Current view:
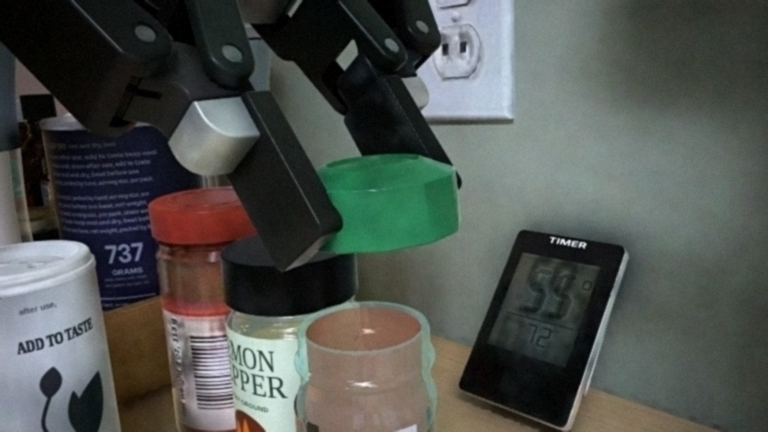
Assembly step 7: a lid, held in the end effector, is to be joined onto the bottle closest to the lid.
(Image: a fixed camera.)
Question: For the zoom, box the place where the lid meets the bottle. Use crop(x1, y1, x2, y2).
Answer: crop(210, 72, 570, 432)
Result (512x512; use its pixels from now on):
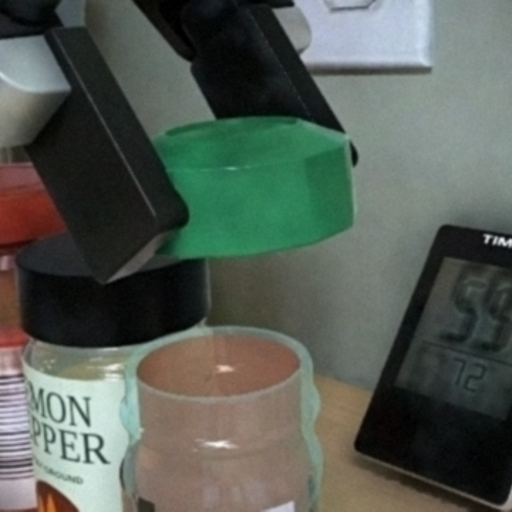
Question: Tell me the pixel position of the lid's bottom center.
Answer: (240, 225)
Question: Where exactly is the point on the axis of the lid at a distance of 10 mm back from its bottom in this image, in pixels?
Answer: (235, 169)
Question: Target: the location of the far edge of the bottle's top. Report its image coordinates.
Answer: (217, 325)
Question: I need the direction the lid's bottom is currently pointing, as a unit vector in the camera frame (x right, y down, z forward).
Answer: [0.09, 0.97, 0.21]
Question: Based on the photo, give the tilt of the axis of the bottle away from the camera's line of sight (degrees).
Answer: 67
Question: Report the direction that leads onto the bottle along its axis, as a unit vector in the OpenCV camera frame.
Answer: [0.04, 0.97, 0.24]
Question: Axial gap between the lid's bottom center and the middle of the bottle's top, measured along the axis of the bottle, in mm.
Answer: 26.4 mm
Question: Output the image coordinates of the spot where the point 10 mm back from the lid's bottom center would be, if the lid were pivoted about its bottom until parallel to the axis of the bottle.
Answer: (238, 169)
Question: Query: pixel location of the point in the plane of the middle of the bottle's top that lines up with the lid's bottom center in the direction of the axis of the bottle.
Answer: (246, 365)
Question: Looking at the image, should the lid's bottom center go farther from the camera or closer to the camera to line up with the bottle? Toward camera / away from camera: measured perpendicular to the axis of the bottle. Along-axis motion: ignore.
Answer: farther
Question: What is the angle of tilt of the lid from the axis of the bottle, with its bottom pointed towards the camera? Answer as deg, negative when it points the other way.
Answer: 1
